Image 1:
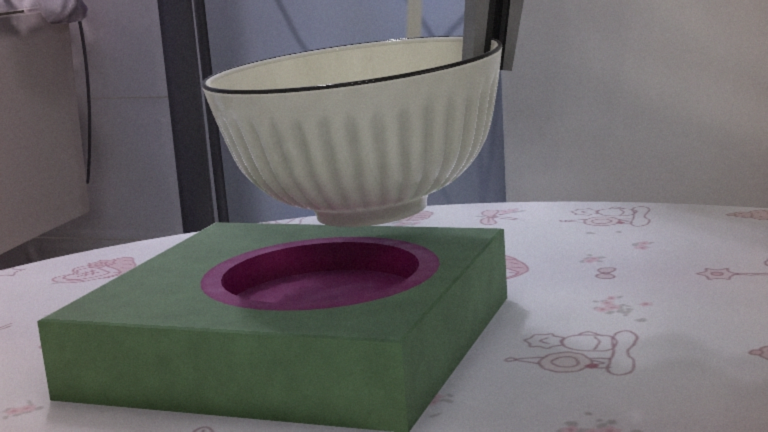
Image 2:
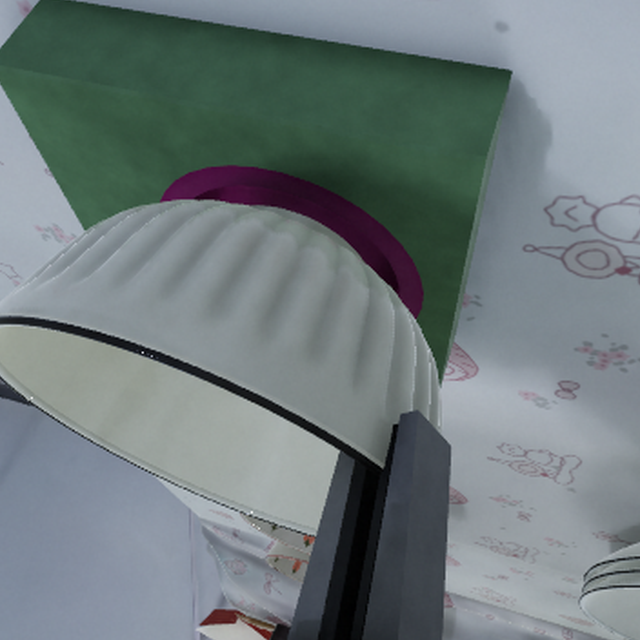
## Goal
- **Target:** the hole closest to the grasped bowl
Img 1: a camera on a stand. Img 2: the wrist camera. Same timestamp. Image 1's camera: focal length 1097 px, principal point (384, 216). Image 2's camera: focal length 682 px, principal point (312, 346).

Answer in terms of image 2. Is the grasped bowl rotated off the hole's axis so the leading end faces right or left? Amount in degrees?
right, 2°
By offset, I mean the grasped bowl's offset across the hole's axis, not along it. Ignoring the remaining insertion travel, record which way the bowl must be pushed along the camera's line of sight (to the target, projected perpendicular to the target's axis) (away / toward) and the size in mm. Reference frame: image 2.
Away, 33 mm
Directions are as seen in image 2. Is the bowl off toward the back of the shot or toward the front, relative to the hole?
Toward the front
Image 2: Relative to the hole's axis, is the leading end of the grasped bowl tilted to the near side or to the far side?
near side
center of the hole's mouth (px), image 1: (320, 269)
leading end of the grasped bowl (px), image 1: (371, 210)
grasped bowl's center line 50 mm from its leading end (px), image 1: (355, 91)
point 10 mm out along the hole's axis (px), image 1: (318, 245)
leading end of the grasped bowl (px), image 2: (294, 260)
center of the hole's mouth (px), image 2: (287, 268)
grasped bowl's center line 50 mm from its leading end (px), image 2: (222, 412)
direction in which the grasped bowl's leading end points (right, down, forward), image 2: [0.36, -0.84, 0.40]
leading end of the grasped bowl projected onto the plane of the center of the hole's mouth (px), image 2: (313, 216)
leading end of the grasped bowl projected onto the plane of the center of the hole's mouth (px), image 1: (374, 248)
